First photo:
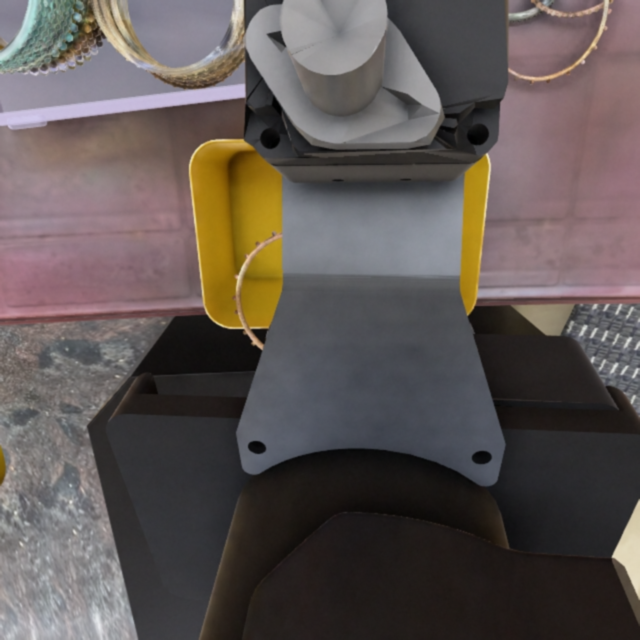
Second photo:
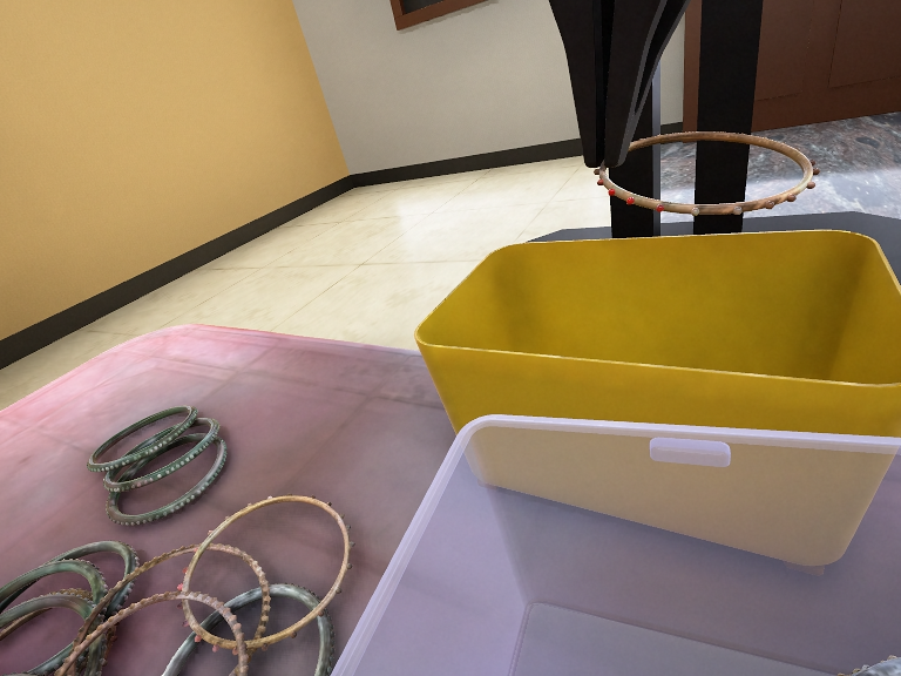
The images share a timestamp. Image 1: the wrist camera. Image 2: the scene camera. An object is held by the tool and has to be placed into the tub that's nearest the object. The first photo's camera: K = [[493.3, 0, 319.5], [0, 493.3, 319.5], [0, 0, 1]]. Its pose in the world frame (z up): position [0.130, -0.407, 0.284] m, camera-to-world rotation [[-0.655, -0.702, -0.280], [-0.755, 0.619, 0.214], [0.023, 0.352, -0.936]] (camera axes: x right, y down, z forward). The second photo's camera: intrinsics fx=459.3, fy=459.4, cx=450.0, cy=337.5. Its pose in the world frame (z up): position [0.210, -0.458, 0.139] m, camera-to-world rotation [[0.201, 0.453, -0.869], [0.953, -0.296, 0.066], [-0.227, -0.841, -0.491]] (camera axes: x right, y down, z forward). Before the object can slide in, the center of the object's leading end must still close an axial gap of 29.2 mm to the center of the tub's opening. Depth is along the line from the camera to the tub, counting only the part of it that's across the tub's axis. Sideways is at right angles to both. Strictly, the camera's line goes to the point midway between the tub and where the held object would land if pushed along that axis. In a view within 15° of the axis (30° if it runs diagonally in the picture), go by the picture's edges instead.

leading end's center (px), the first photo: [304, 299]
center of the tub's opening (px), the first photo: [340, 239]
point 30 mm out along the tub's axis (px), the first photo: [345, 254]
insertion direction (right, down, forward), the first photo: [-0.02, -0.35, 0.94]
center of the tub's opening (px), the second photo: [630, 288]
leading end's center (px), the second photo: [696, 172]
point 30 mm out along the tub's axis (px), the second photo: [626, 193]
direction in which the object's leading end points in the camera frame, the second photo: [0.14, 0.75, 0.64]
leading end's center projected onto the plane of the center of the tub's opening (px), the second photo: [693, 263]
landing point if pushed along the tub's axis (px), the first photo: [304, 279]
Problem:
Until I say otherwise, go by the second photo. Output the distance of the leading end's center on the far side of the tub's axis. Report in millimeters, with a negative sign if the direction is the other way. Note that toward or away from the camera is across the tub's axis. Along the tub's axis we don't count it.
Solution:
15.8
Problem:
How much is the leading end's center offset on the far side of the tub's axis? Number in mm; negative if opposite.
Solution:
15.8
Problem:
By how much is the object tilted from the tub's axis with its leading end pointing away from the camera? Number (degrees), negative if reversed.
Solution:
8
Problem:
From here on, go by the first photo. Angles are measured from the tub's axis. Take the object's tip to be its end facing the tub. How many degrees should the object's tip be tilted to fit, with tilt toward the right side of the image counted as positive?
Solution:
-9°
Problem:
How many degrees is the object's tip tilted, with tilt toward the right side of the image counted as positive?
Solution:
9°
